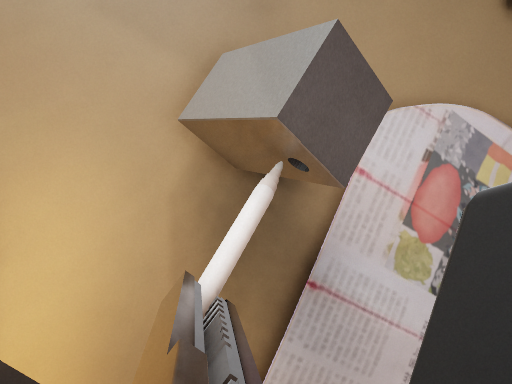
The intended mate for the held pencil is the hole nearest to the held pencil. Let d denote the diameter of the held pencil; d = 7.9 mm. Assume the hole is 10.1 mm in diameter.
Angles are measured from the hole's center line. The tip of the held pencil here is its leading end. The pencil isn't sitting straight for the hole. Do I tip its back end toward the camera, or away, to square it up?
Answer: Away

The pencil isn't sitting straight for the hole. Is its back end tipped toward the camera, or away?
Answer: Toward

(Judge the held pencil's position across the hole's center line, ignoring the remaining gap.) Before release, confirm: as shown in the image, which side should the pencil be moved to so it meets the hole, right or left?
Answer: Right

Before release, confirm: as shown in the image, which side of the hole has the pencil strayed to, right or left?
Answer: Left

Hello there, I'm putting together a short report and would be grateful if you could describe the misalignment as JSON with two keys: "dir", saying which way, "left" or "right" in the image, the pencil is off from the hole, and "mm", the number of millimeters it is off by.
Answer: {"dir": "left", "mm": 6.5}
